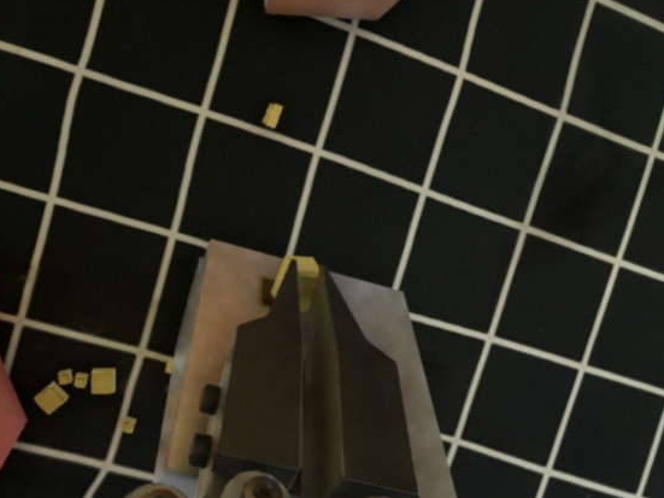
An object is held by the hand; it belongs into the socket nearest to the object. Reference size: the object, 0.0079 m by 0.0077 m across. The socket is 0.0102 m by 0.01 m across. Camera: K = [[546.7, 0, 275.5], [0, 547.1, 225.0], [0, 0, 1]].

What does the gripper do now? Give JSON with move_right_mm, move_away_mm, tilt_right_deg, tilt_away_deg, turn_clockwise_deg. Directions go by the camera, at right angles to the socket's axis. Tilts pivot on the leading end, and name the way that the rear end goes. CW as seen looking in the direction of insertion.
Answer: {"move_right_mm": -2.9, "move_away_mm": 2.9, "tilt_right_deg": 1, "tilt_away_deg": -5, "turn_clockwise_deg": 21}
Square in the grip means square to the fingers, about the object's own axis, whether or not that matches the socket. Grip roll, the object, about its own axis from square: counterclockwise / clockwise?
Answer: counterclockwise
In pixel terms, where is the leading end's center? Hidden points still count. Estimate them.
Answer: [289, 302]
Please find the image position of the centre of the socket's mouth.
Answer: [280, 295]
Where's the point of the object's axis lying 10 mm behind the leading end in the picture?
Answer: [302, 271]
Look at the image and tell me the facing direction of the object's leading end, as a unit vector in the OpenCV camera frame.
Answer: [-0.32, 0.83, 0.47]
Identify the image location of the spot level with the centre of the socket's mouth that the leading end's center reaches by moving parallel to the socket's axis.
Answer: [287, 306]
